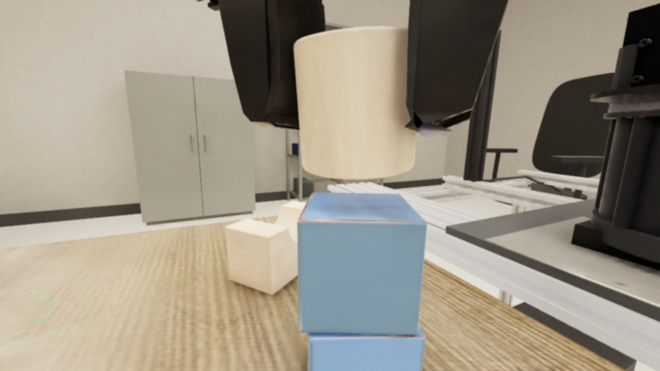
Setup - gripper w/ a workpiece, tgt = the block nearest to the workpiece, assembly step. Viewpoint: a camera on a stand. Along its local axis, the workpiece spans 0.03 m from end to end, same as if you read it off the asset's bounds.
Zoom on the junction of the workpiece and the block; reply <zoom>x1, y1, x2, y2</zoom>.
<zoom>230, 0, 510, 280</zoom>
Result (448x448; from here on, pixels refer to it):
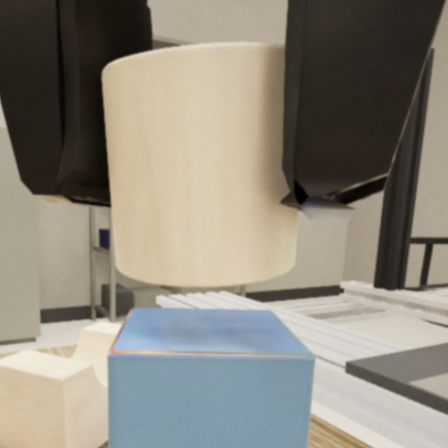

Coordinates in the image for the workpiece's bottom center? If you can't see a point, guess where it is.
(203,262)

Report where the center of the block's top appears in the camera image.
(204,326)

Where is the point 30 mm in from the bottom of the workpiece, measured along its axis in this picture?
(201,62)

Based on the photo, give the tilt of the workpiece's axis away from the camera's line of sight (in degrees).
75.7 degrees

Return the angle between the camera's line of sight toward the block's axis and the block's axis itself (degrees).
75.1 degrees

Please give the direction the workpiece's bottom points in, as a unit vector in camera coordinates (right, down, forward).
[0.04, 0.95, 0.32]

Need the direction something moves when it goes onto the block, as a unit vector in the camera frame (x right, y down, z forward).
[-0.02, 0.98, 0.20]

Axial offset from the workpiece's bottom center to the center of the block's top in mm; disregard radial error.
11.2 mm

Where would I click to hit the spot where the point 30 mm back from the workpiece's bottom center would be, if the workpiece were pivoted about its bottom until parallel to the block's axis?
(210,68)

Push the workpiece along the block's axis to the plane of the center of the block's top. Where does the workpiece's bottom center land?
(201,326)

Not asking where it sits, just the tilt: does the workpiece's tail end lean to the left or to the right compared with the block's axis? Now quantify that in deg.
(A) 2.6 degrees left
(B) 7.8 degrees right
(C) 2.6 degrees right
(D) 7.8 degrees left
A

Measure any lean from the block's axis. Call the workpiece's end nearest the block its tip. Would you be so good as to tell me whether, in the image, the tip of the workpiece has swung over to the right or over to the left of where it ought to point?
It has swung 2.6° over to the right.

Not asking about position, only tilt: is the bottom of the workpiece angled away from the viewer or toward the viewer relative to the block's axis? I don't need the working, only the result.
away

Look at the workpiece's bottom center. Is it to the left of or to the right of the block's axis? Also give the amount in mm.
left, 0.6 mm

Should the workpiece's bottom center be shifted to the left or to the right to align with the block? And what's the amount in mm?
right, 0.6 mm
